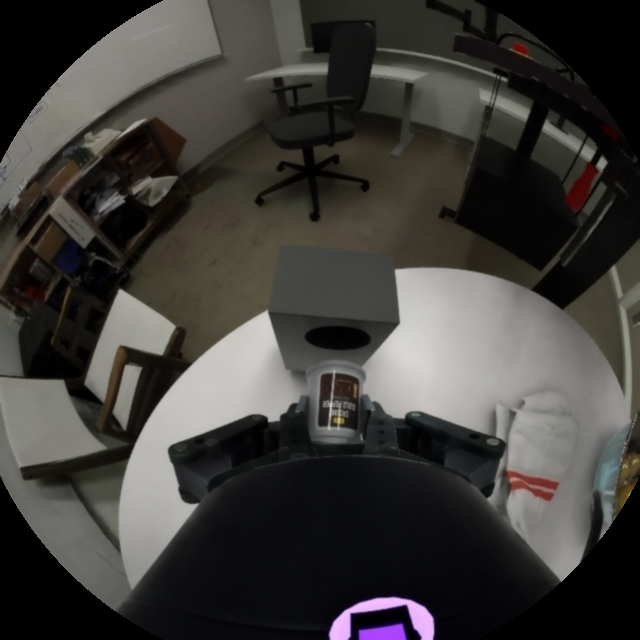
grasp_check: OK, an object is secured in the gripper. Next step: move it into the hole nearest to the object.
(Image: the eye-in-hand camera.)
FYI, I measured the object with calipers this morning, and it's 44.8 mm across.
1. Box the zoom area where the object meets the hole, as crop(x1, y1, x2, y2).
crop(270, 290, 440, 460)
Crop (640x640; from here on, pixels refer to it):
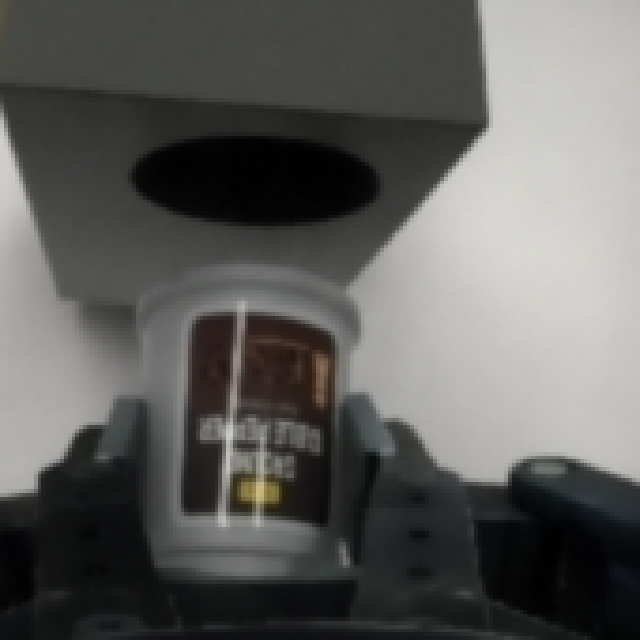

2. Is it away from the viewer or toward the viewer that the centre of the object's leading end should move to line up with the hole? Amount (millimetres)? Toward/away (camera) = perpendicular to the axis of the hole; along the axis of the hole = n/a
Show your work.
Leading end at (249, 318), hole at (255, 186)
Gap along the axis ≈ 18.8 mm
Pushed straight in, it lands at (253, 229)
Its miss has a component of 42.3 px away from the viewer
Scale that way ≈ 1.72 px/mm
Offset = 42.3 / 1.72 = 24.6 mm
So: 24.6 mm toward

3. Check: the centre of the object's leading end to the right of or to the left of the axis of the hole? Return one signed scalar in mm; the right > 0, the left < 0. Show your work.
Leading end at (249, 318), hole at (255, 186)
Gap along the axis ≈ 18.8 mm
Pushed straight in, it lands at (253, 229)
Its miss has a component of 0.1 px to the left
Scale that way ≈ 5.22 px/mm
Offset = 0.1 / 5.22 = 0.0 mm
So: 0.0

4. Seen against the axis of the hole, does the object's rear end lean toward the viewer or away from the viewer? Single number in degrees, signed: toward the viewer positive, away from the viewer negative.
+15
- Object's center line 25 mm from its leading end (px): (242, 436)
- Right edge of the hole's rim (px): (381, 191)
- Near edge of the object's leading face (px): (252, 260)
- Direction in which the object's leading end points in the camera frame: [0.08, -0.76, 0.64]
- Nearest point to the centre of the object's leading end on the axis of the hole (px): (250, 288)
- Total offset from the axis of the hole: 24.6 mm
